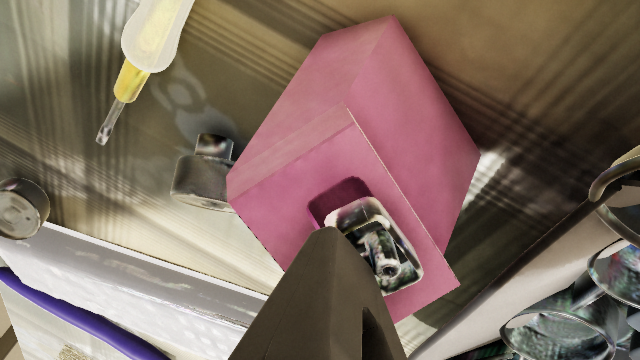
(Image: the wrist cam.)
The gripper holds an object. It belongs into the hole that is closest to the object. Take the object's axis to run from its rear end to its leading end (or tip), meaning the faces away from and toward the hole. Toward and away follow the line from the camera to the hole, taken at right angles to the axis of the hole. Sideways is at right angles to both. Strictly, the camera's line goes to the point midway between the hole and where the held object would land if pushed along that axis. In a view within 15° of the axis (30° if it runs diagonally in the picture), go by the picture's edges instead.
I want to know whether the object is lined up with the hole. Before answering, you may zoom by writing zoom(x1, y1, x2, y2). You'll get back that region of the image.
zoom(270, 150, 480, 360)
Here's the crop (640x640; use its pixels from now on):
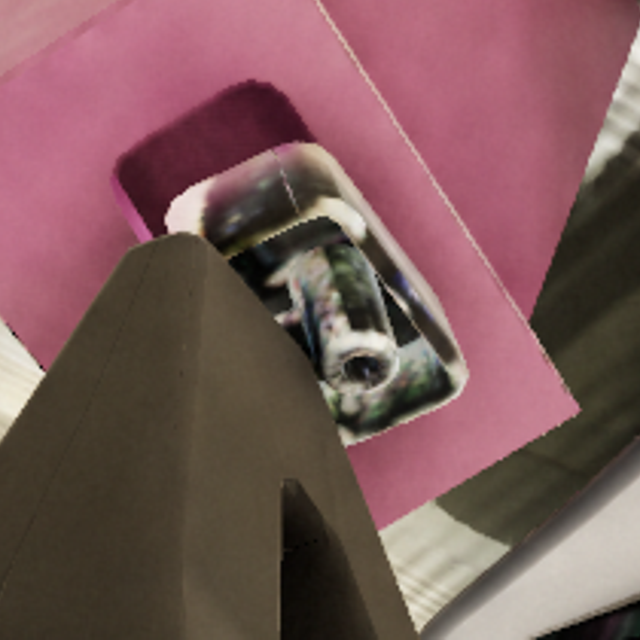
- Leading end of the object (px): (304, 257)
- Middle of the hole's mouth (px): (257, 236)
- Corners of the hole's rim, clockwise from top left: (85, 175), (263, 61), (419, 293), (251, 396)
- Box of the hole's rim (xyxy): [85, 61, 419, 396]
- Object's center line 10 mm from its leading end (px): (332, 374)
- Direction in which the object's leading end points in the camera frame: [-0.10, -0.60, 0.80]
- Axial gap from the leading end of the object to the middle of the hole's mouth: 4.1 mm
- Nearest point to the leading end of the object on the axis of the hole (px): (270, 268)
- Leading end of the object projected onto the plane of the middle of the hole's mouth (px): (290, 225)
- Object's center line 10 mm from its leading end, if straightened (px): (343, 345)
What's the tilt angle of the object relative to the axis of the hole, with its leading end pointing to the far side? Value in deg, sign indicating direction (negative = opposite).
-10
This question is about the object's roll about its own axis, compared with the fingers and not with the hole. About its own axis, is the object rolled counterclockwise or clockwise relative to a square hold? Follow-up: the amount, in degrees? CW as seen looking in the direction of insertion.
0 deg
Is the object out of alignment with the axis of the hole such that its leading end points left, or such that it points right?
Right
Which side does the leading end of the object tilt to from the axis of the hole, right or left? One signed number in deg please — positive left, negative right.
-7
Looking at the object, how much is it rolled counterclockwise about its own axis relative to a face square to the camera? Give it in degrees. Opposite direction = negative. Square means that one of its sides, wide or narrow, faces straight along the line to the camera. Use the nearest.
18
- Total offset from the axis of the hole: 2.2 mm
